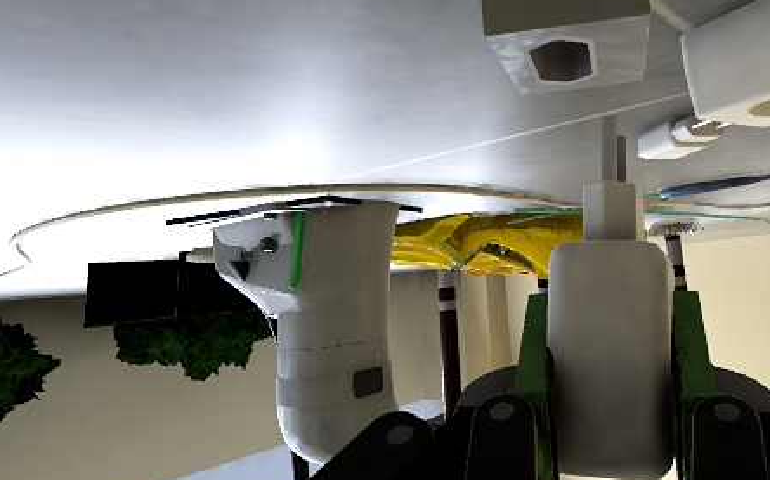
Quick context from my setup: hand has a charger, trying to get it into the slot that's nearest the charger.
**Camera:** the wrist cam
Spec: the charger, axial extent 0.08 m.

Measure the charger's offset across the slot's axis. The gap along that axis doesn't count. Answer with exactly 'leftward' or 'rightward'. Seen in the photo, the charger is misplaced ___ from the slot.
rightward
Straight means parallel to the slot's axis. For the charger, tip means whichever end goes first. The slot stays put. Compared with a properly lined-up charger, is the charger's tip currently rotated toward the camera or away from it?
The tip is rotated 4° away from the camera.
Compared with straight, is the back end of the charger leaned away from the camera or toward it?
Toward the camera
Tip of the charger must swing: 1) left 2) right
1
